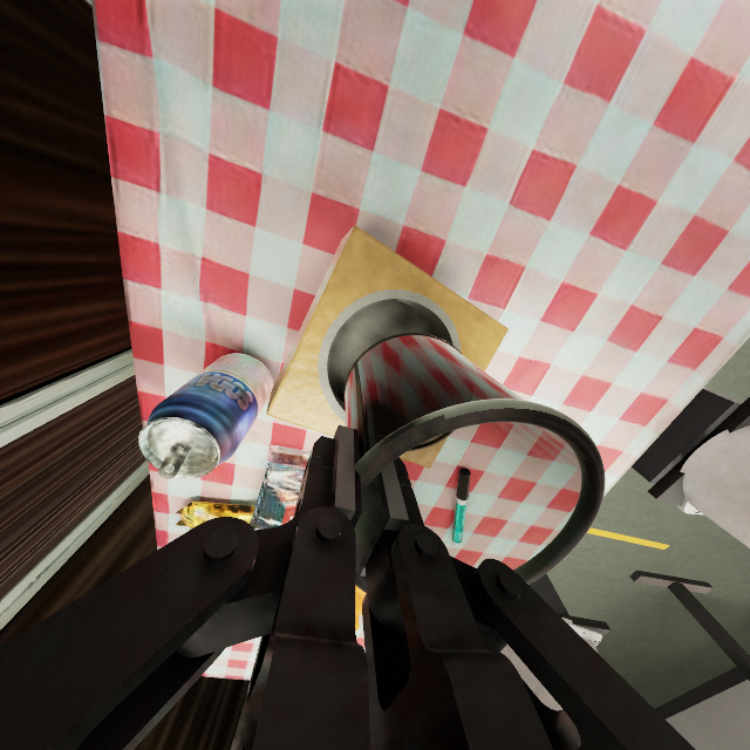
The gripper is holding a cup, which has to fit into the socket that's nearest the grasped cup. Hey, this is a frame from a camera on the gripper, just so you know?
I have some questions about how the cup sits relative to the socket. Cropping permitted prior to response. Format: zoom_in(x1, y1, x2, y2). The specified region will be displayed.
zoom_in(220, 200, 590, 570)
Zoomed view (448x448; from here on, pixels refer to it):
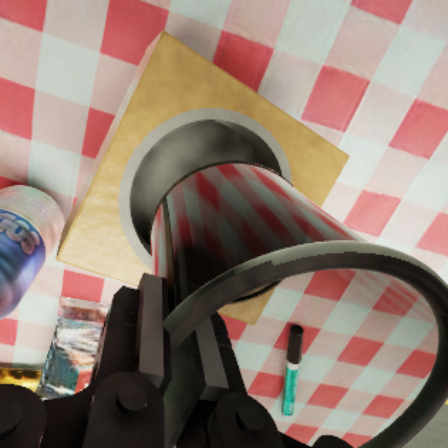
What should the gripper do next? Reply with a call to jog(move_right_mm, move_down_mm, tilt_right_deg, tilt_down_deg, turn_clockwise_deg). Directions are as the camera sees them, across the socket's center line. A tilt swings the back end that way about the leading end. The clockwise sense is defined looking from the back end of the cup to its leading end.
jog(-6.1, -16.4, 10, -7, 0)
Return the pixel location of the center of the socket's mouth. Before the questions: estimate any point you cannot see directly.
(211, 202)
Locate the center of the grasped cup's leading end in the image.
(228, 236)
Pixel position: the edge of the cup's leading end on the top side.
(234, 158)
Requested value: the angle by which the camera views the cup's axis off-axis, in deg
30
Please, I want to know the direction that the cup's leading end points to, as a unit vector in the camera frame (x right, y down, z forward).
[-0.10, -0.39, 0.92]
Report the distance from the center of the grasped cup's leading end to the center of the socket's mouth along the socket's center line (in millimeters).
11
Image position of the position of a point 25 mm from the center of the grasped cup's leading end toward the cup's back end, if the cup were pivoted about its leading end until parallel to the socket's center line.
(250, 254)
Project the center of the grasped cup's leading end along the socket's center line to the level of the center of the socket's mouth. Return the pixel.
(221, 229)
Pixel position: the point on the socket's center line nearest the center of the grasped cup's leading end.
(219, 207)
